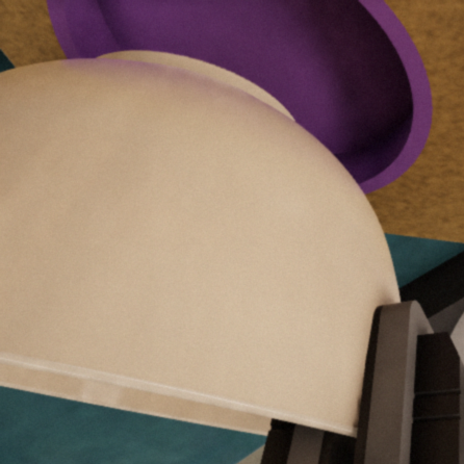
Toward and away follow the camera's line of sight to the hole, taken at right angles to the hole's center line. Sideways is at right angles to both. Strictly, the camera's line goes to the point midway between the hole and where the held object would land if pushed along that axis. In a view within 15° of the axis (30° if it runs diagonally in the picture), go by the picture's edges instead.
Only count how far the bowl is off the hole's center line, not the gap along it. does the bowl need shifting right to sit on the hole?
yes
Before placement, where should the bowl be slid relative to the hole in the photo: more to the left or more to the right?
It should be slid more to the right.
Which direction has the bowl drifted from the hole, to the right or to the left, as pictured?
It has drifted to the left.
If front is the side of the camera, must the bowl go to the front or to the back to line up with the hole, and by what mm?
To the front, 7.0 mm.
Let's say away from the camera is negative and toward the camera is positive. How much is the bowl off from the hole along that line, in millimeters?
-7.0 mm
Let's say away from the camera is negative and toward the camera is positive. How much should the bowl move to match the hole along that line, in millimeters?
+7.0 mm
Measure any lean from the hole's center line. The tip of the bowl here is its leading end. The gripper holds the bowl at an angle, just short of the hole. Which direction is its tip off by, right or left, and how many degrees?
Left, 10 degrees
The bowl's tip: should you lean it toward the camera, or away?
away
